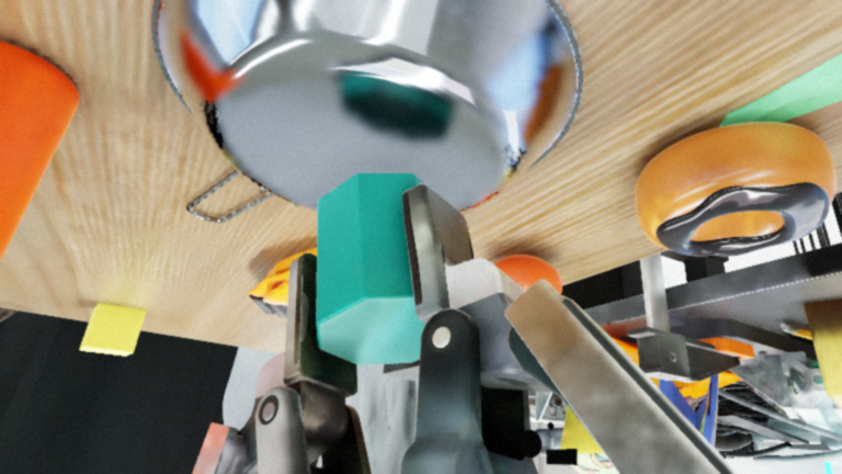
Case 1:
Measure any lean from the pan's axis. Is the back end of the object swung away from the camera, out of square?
No
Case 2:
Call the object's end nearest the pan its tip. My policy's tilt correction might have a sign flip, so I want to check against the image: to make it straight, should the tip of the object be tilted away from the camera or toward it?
The tip should be tilted toward the camera.
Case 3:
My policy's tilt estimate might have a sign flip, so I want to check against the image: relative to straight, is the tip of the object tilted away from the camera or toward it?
The tip is tilted away from the camera.
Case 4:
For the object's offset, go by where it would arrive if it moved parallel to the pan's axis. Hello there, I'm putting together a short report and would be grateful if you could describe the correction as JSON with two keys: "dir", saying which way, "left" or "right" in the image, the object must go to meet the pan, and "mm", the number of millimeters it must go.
{"dir": "left", "mm": 7.3}
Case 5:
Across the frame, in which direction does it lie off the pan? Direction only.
right
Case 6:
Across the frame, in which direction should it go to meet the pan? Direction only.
left
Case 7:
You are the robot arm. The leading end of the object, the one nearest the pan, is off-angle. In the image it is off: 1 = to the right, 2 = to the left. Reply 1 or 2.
2
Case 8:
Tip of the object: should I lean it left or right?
Right.
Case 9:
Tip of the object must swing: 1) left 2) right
2
